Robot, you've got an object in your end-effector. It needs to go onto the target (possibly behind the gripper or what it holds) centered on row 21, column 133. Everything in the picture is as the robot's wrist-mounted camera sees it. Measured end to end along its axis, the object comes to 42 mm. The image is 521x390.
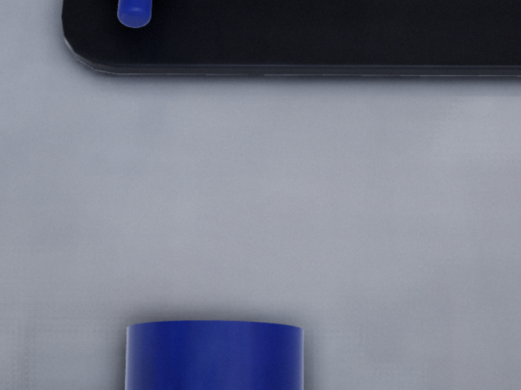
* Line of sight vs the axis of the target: 57°
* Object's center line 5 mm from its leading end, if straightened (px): (215,378)
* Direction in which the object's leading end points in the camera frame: [0.01, -0.93, 0.37]
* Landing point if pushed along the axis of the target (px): (217,22)
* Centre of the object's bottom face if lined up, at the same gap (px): (114,328)

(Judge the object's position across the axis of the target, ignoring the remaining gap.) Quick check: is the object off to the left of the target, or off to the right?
It's off to the right.

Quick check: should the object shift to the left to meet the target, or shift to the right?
It should shift to the left.
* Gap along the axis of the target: 39.5 mm

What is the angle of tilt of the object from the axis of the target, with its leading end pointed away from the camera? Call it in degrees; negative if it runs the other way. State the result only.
-7
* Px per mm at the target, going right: 7.7
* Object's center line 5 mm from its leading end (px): (214,378)
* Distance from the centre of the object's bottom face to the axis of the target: 10.9 mm
